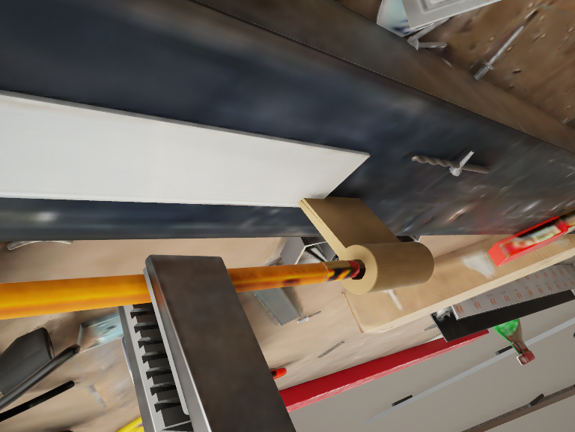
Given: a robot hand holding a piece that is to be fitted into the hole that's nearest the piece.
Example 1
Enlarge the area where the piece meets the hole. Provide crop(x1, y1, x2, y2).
crop(300, 210, 400, 310)
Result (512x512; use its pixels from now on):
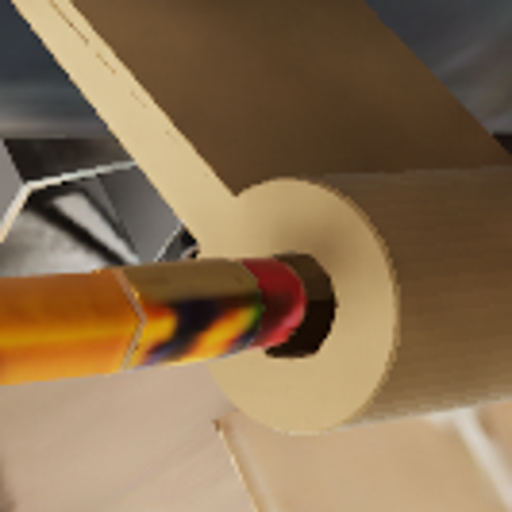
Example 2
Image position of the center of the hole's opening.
[289, 306]
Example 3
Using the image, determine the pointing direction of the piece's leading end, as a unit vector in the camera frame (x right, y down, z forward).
[0.65, 0.03, 0.76]
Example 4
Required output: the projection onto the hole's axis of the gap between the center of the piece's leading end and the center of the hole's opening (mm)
2.8 mm
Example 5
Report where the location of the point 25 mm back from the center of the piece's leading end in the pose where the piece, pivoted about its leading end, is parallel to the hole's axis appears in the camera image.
[66, 324]
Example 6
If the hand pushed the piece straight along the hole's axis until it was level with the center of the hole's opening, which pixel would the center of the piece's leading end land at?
[296, 299]
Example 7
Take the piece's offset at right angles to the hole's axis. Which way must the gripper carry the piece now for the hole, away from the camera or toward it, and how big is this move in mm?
Away from the camera, 0.8 mm.
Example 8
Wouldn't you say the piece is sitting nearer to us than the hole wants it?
Yes
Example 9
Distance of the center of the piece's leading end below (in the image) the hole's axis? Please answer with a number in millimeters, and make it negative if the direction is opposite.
-0.5
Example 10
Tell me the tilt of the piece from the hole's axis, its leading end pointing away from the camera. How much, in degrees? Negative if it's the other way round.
4
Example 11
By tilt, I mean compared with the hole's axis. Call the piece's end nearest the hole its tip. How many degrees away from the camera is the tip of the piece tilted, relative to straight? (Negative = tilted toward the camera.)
4°
